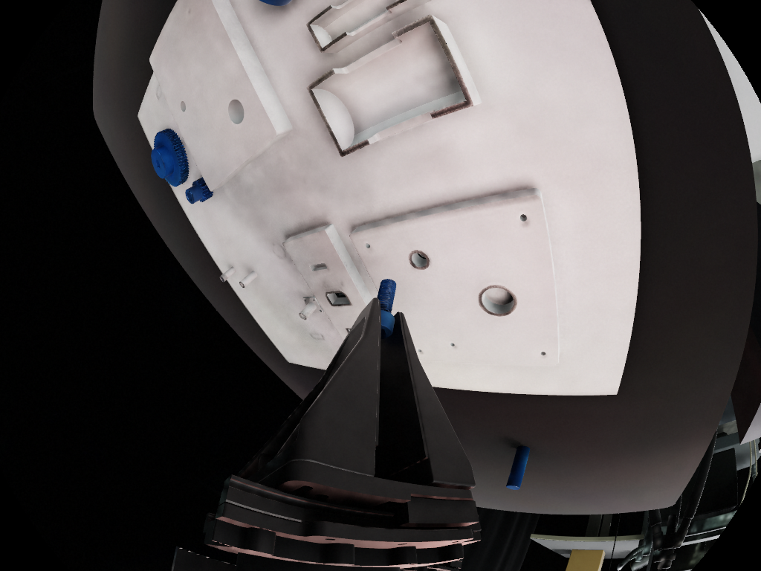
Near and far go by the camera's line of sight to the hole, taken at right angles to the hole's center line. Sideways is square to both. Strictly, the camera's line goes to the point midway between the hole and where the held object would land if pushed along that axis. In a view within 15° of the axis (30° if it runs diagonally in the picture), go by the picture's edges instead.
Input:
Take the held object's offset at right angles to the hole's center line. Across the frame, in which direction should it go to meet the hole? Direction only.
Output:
right

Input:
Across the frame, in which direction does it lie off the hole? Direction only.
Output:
left

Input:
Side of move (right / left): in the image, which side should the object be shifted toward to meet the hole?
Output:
Right

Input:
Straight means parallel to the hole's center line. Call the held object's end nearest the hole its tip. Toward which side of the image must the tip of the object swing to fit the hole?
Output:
Right
